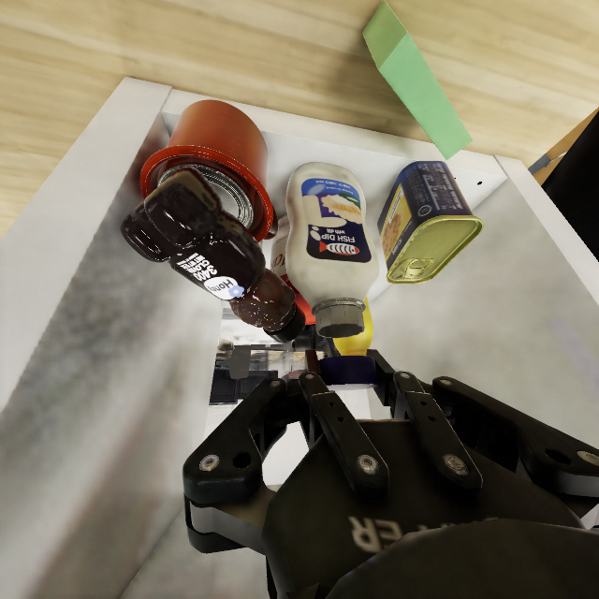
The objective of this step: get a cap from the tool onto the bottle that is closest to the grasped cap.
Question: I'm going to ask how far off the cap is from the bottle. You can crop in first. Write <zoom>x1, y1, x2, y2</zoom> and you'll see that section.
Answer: <zoom>290, 280, 400, 390</zoom>
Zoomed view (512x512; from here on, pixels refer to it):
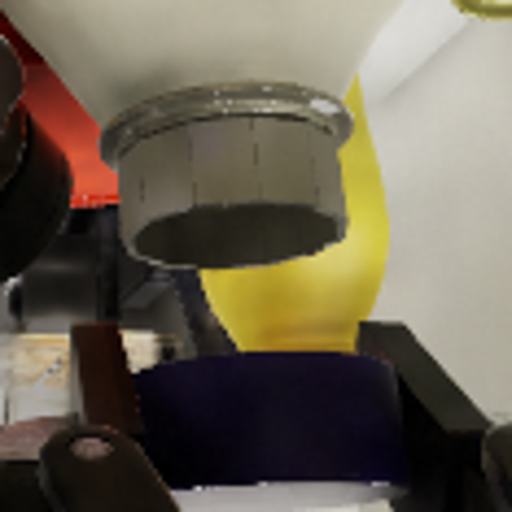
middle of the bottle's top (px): (233, 239)
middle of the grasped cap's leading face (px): (251, 379)
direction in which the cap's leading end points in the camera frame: [-0.01, -0.89, 0.47]
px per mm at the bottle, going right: 6.5
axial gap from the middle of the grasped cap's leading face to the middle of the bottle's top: 21.2 mm
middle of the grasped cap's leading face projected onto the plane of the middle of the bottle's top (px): (236, 242)
